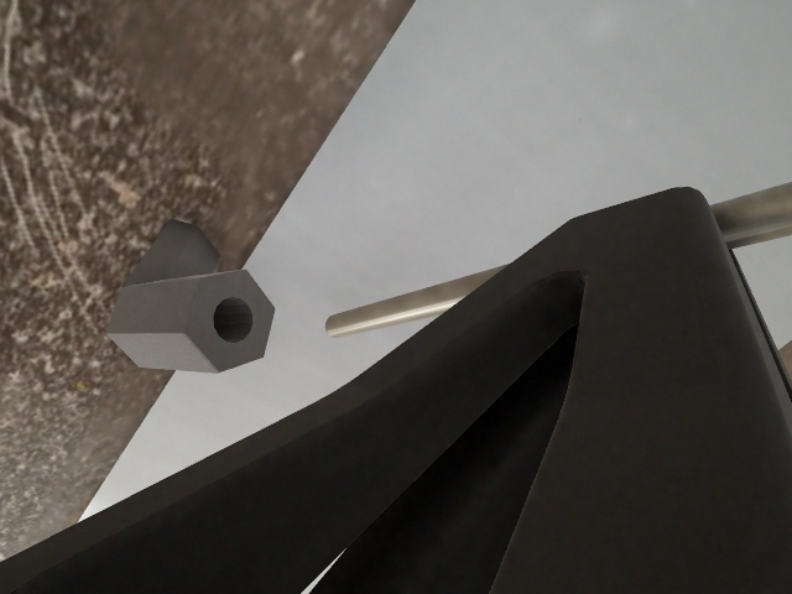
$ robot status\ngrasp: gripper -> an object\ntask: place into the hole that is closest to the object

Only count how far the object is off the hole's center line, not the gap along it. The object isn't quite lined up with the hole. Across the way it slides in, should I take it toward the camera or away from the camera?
toward
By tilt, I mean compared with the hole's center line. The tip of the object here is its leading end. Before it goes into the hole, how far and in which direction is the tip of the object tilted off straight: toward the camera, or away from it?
11° away from the camera
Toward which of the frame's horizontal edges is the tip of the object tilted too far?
Toward the bottom edge
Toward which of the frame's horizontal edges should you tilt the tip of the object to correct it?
Toward the top edge
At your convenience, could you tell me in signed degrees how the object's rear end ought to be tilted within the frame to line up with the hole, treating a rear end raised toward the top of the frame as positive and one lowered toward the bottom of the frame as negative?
-8°
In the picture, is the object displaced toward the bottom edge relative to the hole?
Yes
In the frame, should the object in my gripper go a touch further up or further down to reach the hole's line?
up
